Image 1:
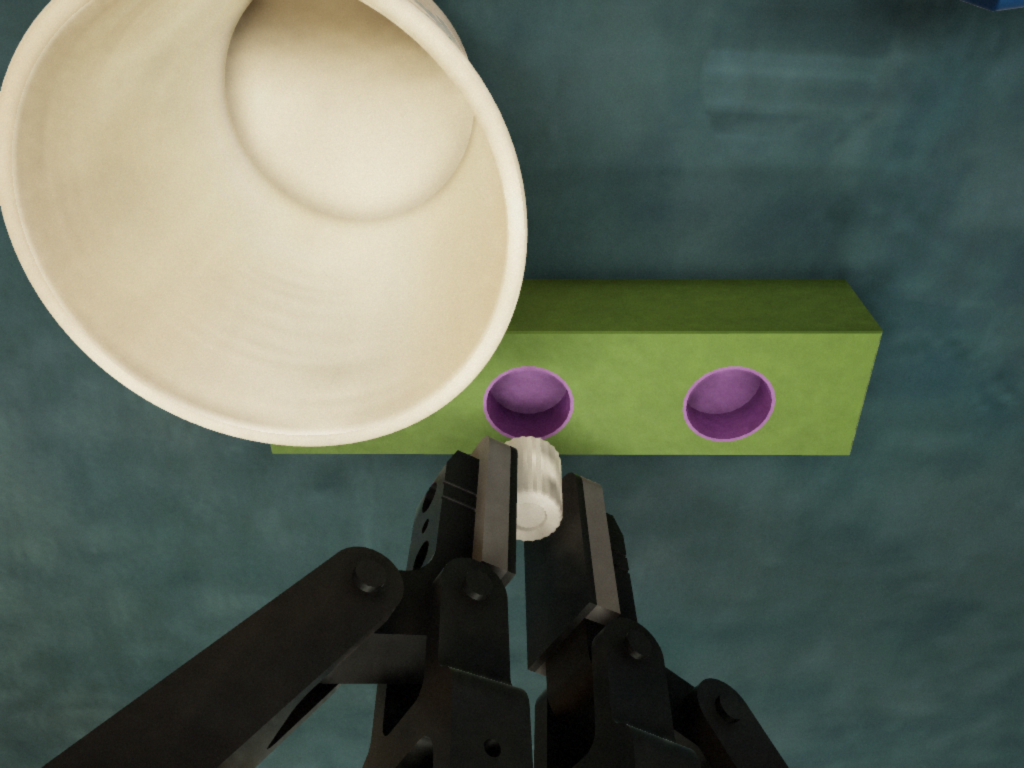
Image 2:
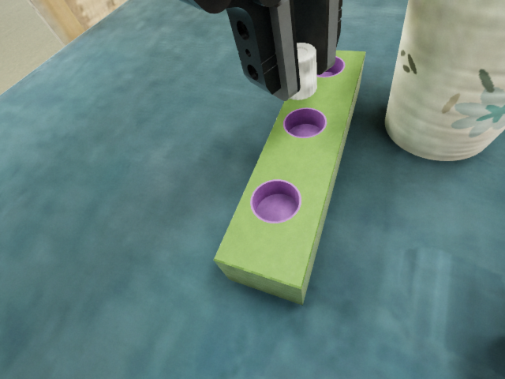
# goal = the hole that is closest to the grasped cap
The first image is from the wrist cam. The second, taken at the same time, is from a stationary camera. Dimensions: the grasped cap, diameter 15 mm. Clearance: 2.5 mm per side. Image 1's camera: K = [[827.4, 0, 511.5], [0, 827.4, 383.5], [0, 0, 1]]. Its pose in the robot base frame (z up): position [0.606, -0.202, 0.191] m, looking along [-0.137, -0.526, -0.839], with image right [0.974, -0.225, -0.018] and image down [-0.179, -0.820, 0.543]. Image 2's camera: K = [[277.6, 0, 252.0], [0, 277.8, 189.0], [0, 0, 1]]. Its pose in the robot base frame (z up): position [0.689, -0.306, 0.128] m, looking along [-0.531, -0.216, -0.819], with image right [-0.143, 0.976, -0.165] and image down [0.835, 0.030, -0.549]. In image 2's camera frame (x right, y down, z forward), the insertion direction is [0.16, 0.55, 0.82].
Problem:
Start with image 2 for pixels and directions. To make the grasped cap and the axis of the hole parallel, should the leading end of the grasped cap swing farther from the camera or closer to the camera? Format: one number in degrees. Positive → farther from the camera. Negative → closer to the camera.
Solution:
-1
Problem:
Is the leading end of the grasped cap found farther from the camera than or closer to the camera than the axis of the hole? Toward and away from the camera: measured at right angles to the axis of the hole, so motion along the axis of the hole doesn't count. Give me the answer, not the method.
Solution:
farther
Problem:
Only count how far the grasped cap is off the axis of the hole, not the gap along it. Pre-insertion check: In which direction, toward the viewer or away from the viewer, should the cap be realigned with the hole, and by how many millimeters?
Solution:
Toward the viewer, 0.9 mm
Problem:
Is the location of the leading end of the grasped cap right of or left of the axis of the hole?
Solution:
left
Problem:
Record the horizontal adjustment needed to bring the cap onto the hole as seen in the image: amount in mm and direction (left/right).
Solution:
2.0 mm right
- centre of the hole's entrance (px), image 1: (528, 404)
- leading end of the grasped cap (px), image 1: (526, 462)
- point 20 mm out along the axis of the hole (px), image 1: (528, 456)
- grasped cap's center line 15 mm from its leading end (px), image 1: (527, 507)
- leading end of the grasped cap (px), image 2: (299, 89)
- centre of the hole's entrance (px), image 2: (304, 122)
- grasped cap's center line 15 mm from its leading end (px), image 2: (298, 58)
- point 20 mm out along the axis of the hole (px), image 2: (304, 89)
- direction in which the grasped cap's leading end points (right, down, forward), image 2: [0.17, 0.53, 0.83]
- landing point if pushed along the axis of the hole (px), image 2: (300, 121)
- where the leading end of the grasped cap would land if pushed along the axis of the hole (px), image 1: (527, 412)
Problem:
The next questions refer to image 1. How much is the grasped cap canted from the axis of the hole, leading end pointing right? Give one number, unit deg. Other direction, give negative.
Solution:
-1
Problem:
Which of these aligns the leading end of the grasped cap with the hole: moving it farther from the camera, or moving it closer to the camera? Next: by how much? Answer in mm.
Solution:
closer, 2.1 mm
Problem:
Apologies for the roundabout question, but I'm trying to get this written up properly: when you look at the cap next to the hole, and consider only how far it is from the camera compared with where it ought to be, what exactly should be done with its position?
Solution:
Move it closer to the camera
